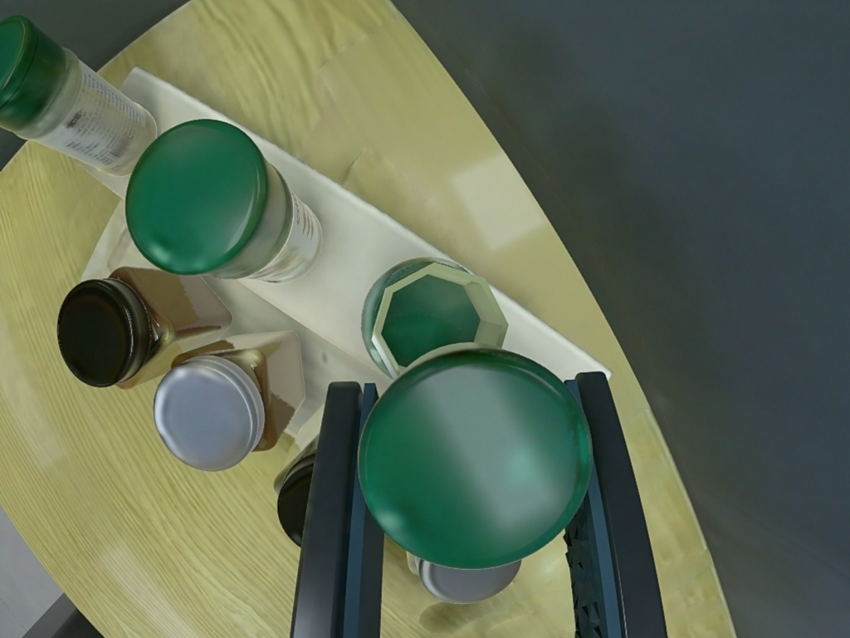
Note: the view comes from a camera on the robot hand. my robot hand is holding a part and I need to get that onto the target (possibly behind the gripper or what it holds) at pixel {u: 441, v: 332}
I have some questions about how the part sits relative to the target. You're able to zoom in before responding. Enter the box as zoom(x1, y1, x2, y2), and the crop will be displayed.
zoom(250, 180, 680, 610)
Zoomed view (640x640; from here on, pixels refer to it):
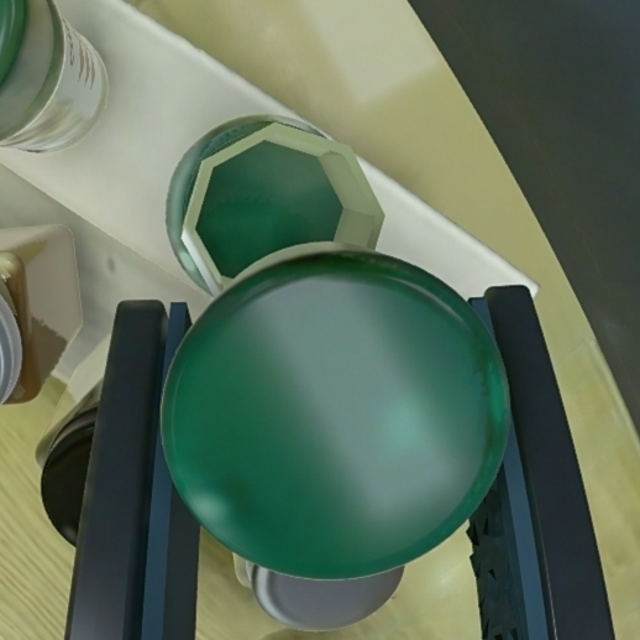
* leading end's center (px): (325, 373)
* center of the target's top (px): (285, 227)
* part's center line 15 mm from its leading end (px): (334, 409)
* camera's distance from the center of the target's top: 9.1 cm
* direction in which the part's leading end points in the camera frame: [0.04, 0.00, 1.00]
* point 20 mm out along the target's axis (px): (311, 244)
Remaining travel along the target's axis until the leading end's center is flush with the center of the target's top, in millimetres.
Unclear when looking along the axis: about 7 to 18 mm. A look from the side would help.
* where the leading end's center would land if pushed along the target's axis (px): (312, 352)
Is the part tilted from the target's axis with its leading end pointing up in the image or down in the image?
down
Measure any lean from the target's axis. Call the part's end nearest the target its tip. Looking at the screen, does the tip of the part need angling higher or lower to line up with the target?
Higher
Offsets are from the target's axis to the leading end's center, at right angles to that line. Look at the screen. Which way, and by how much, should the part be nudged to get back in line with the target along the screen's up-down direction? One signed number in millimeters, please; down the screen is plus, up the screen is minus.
-18.2 mm
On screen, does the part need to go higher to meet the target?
Yes
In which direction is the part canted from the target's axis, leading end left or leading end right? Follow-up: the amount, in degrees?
8° right
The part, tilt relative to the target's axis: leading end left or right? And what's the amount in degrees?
8° right
